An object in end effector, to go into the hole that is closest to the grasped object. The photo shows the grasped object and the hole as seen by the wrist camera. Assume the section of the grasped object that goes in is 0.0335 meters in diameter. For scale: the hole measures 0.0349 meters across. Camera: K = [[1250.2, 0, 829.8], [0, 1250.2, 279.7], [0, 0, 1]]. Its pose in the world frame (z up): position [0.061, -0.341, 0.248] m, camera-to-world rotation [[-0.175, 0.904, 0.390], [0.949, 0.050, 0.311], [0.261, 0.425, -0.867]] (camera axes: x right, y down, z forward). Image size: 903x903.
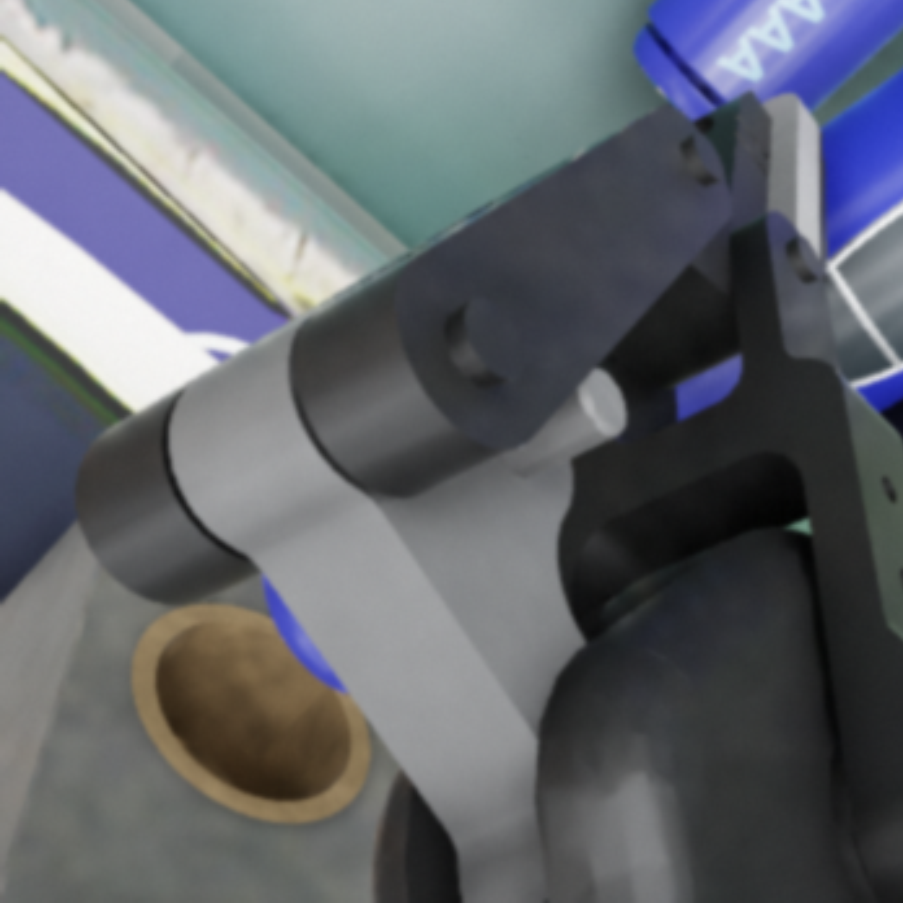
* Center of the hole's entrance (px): (258,707)
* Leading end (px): (329,614)
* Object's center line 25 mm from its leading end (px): (467,523)
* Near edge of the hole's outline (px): (202,766)
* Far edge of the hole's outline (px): (305,657)
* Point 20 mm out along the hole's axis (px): (338,624)
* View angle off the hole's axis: 53°
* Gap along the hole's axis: 30.1 mm
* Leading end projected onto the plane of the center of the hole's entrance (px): (199,749)

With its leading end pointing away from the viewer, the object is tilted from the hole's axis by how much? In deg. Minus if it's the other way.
-1

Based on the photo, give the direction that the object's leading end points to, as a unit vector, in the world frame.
[0.68, -0.73, -0.07]

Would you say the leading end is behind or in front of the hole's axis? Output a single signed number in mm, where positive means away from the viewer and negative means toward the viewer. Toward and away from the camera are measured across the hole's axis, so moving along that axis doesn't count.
-15.2

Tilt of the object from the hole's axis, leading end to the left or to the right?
Left

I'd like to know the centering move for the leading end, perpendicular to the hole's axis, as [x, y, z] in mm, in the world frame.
[4.6, 6.4, -13.1]

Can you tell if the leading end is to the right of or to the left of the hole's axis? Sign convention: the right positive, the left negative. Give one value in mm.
-2.1

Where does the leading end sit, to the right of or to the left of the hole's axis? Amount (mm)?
2.1 mm left

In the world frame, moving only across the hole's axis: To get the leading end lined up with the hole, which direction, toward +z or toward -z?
-z

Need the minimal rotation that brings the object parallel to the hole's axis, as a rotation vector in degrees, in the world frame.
[-2, -3, 12]
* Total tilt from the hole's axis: 12°
